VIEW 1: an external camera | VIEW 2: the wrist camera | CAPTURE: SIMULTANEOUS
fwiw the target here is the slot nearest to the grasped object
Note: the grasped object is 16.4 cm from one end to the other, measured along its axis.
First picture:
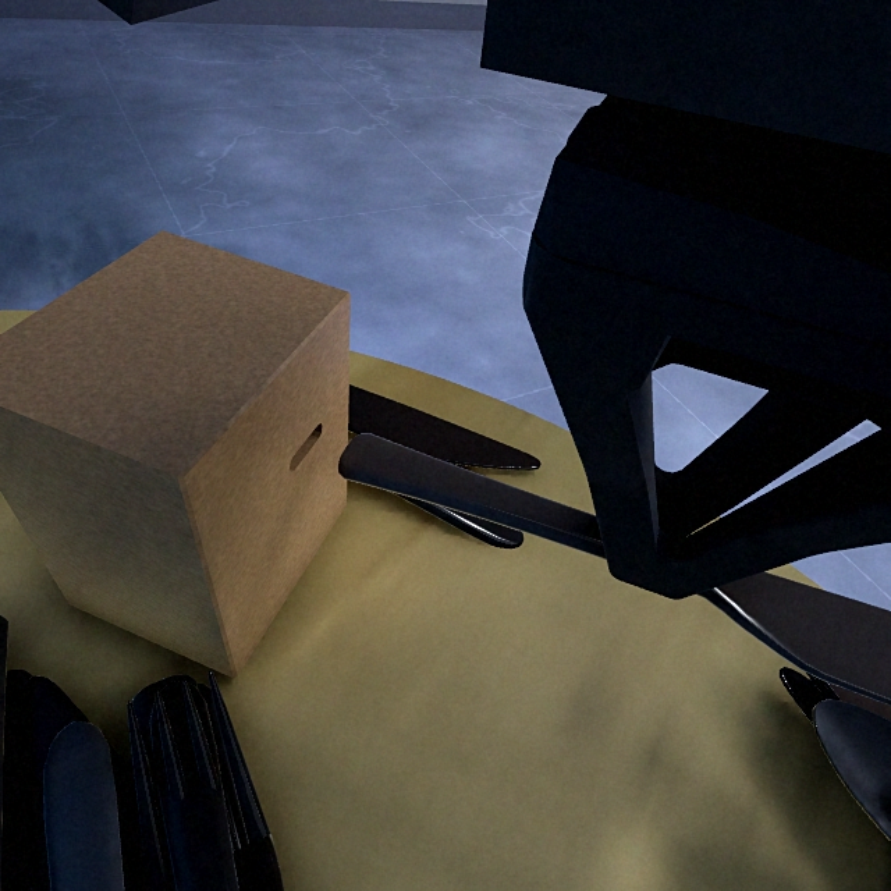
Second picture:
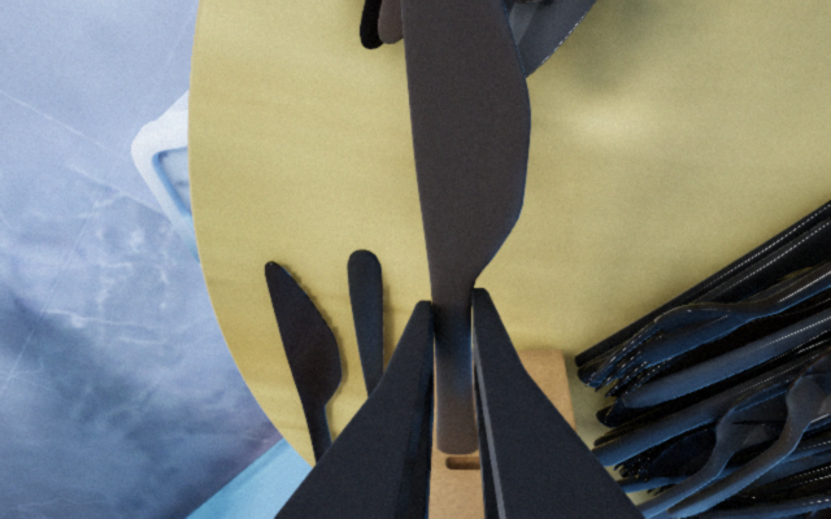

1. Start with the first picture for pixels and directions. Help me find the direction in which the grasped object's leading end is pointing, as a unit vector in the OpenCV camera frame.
[-0.93, -0.31, 0.19]
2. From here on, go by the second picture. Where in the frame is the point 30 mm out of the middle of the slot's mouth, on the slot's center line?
(466, 412)
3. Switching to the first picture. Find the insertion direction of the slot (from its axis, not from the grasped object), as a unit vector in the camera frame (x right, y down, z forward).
[-0.93, -0.34, 0.16]
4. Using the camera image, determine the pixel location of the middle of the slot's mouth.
(306, 447)
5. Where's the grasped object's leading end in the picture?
(347, 452)
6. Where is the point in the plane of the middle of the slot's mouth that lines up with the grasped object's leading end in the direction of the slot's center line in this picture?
(312, 439)
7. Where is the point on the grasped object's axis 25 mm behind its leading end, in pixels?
(450, 487)
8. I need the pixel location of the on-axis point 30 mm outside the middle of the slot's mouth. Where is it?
(429, 493)
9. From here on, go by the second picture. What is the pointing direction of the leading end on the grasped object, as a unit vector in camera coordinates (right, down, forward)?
[0.07, 0.69, 0.72]
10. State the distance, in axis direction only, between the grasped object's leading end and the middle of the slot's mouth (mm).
8.6
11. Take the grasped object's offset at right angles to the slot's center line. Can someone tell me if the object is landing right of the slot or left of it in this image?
It's landing left of it.
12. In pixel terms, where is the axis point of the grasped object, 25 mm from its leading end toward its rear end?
(456, 408)
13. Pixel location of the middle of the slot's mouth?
(467, 463)
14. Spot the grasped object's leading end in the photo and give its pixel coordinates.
(458, 449)
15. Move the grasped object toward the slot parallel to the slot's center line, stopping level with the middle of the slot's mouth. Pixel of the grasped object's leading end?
(458, 462)
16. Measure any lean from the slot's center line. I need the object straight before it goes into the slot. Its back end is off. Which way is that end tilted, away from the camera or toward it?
Toward the camera.
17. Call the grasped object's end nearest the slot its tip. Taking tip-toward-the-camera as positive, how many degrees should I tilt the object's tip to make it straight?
3 degrees
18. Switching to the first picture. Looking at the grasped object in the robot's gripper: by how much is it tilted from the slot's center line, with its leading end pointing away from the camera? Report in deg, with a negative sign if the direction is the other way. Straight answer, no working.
2
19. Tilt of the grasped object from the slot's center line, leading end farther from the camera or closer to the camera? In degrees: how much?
2° farther
